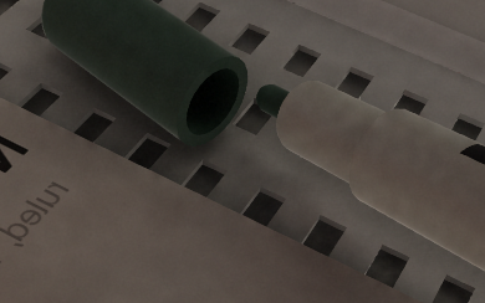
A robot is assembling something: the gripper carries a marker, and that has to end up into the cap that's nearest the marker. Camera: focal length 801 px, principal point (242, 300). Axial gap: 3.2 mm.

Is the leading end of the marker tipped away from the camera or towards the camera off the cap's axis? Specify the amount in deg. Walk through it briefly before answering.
If it were straight, the marker would be seen about 61° from end-on
It's seen about 46° from end-on
Its rear end leans 61 - 46 = 15° towards the camera, so its leading end points away from the camera
So: 15° away
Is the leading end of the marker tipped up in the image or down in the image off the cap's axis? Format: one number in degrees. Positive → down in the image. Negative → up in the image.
5
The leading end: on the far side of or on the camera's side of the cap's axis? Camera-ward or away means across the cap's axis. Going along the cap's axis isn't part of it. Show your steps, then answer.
Leading end at (262, 94), cap at (213, 102)
Gap along the axis ≈ 3.2 mm
Pushed straight in, it lands at (245, 83)
Its miss has a component of 17.1 px away from the camera
Scale that way ≈ 3.76 px/mm
Offset = 17.1 / 3.76 = 4.5 mm
So: Far side
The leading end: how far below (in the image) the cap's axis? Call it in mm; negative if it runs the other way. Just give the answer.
-4.7
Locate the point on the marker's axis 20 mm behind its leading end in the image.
(365, 146)
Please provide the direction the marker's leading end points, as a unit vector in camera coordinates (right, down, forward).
[-0.63, -0.48, 0.61]
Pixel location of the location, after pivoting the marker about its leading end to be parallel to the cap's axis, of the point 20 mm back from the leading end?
(372, 169)
